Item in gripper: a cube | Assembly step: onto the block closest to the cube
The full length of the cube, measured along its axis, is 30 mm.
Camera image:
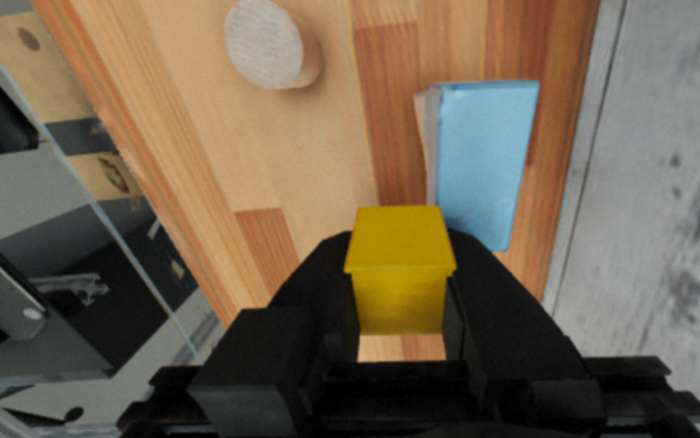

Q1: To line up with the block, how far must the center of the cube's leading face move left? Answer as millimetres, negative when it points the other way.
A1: -33
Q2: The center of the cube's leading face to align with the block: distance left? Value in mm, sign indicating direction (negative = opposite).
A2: -33
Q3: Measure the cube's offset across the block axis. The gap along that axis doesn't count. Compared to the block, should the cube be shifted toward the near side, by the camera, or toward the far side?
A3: Toward the near side, 10 mm.
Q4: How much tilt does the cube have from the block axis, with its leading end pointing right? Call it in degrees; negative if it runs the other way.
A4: 1
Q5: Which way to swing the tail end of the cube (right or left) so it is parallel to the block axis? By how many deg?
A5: 1 degree right
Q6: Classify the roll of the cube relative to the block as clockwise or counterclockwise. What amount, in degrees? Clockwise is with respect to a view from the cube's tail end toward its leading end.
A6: 0 degrees
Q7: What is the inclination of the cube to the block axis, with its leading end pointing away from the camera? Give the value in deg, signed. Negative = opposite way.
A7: -5
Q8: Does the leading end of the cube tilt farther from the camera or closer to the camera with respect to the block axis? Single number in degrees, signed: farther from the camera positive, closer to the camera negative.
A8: -5
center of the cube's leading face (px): [399, 237]
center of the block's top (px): [479, 182]
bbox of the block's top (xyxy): [433, 81, 543, 255]
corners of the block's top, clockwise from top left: [440, 85], [543, 81], [508, 253], [433, 255]
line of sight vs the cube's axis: 38 degrees
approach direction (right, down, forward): [0.00, -0.45, 0.89]
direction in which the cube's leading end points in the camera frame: [0.00, -0.53, 0.85]
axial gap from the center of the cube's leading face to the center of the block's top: 3 mm
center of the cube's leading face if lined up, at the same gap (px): [482, 185]
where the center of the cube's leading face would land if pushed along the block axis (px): [399, 232]
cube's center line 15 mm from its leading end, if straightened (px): [399, 263]
